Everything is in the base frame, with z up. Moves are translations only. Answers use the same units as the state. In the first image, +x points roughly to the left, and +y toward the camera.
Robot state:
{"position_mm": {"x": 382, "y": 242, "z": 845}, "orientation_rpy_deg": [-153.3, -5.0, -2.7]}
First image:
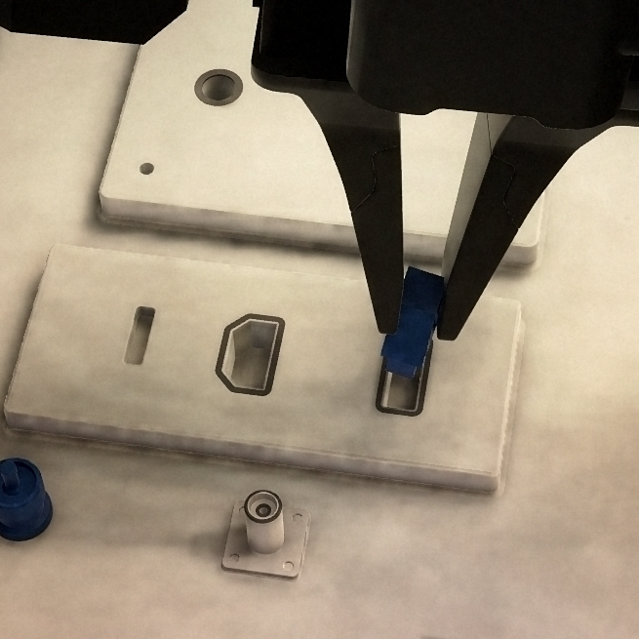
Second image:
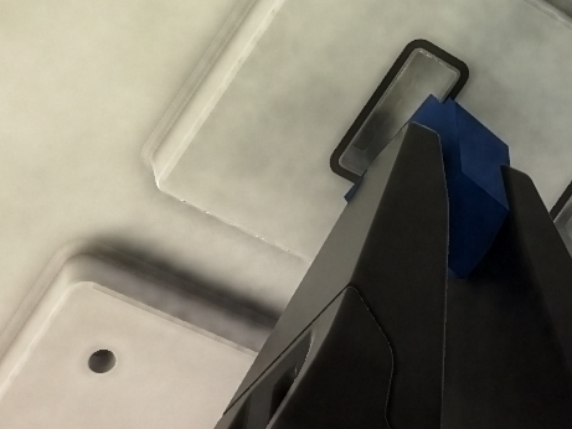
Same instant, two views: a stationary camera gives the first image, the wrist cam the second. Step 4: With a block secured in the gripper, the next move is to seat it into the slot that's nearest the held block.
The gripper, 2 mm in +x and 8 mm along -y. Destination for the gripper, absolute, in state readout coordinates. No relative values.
{"x": 384, "y": 234, "z": 845}
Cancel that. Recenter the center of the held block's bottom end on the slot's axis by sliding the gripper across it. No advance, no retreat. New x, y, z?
{"x": 383, "y": 244, "z": 845}
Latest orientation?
[-153.3, -5.0, -2.7]
